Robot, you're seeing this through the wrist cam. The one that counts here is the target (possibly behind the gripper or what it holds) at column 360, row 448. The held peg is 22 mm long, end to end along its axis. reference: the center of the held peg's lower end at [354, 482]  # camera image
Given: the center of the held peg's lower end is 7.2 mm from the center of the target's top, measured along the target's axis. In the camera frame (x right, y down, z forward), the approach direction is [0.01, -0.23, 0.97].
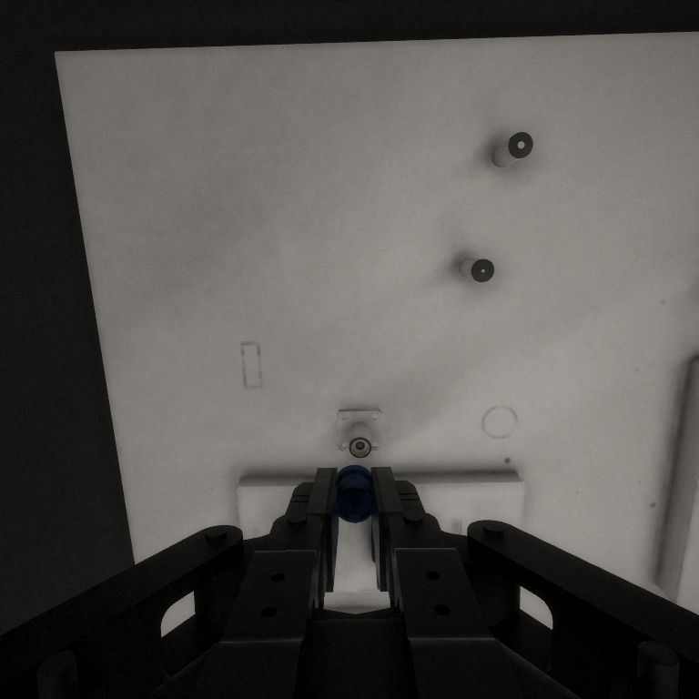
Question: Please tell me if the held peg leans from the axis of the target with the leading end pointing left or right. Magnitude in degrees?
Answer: 1° left

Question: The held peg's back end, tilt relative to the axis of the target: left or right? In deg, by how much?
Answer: 1° right

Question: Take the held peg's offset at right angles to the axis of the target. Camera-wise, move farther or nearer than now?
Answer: Nearer

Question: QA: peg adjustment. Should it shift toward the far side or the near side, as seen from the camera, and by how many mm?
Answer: Near side, 9.8 mm

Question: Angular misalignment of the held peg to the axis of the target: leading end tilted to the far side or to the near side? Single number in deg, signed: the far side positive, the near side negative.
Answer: 1

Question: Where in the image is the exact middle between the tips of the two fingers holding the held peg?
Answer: [354, 503]

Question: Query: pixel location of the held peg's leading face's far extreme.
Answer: [354, 500]

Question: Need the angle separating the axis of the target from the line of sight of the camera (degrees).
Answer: 26

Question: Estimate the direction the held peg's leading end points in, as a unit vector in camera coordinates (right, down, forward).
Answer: [0.00, -0.22, 0.98]

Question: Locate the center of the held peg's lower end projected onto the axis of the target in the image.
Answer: [360, 457]

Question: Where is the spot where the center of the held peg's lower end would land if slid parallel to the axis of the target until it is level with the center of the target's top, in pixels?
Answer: [354, 472]
